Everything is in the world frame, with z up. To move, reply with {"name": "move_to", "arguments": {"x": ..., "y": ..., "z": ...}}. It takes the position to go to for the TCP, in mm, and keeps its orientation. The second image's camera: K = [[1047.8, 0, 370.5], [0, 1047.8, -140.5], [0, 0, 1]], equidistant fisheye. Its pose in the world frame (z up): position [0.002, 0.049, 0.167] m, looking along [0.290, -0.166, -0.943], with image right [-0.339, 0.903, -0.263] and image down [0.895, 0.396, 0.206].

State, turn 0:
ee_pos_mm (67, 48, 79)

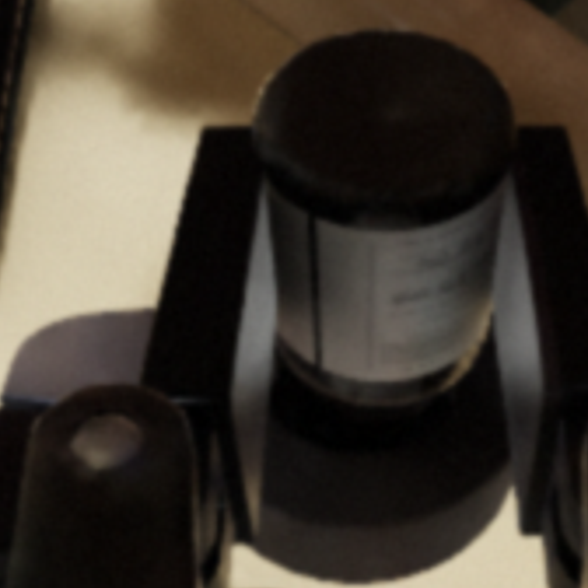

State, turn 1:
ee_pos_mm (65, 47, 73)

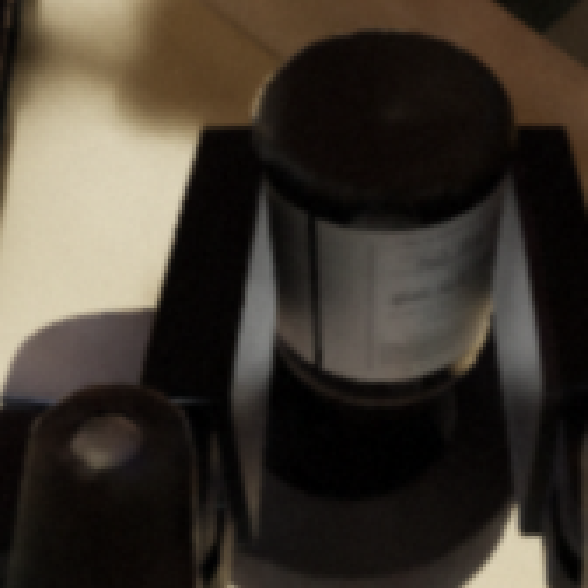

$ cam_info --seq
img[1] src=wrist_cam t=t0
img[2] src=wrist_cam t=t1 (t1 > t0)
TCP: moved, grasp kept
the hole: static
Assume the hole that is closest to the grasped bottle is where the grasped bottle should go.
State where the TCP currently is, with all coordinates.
(65, 47, 73)
